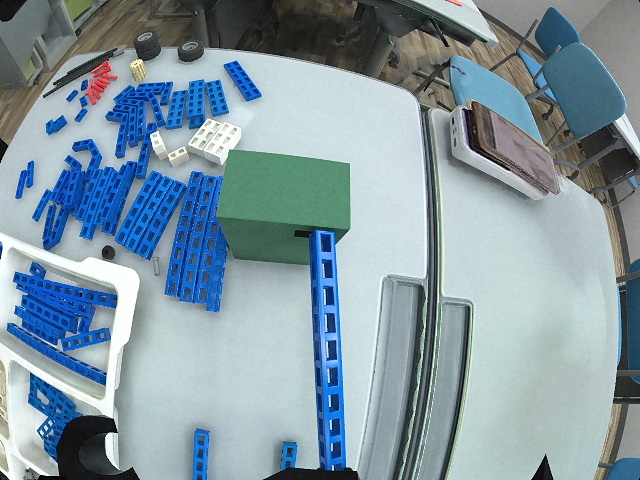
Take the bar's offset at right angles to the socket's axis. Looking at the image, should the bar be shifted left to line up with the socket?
Yes

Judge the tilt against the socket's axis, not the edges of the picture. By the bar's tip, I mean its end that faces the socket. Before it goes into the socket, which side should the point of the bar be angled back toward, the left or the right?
It should be angled back toward the right.

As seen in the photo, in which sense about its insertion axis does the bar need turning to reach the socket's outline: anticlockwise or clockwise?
anticlockwise

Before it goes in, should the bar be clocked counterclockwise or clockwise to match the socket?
counterclockwise

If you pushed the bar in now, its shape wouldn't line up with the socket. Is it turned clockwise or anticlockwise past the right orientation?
It's turned clockwise past it.

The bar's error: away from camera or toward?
Toward the camera.

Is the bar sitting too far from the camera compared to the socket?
No

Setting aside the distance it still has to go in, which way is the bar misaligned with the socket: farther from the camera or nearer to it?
Nearer
